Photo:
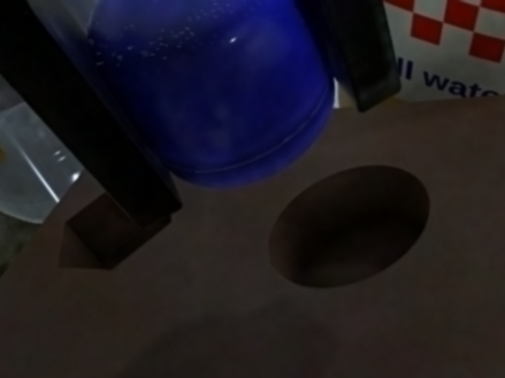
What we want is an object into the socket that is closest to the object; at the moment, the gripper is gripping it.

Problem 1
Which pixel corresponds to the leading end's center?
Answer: (248, 120)

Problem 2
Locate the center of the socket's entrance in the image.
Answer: (346, 222)

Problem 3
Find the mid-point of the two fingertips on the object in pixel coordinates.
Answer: (249, 121)

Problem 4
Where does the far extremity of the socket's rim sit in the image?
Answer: (322, 178)

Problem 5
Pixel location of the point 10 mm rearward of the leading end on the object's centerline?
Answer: (221, 68)

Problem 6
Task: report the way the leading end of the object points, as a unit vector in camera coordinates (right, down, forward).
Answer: [0.26, 0.50, 0.83]

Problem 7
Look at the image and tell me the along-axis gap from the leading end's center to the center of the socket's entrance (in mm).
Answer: 29.1

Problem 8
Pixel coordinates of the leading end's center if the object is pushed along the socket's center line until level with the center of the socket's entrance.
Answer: (315, 249)

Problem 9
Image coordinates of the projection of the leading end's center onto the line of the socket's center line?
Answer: (286, 90)

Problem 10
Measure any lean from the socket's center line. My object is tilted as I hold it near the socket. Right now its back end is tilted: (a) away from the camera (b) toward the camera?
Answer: b

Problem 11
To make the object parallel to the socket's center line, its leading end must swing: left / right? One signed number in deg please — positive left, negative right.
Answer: 0

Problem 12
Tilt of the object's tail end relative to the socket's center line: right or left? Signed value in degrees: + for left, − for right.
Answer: 0

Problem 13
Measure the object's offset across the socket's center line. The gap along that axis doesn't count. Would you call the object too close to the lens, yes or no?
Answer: Yes
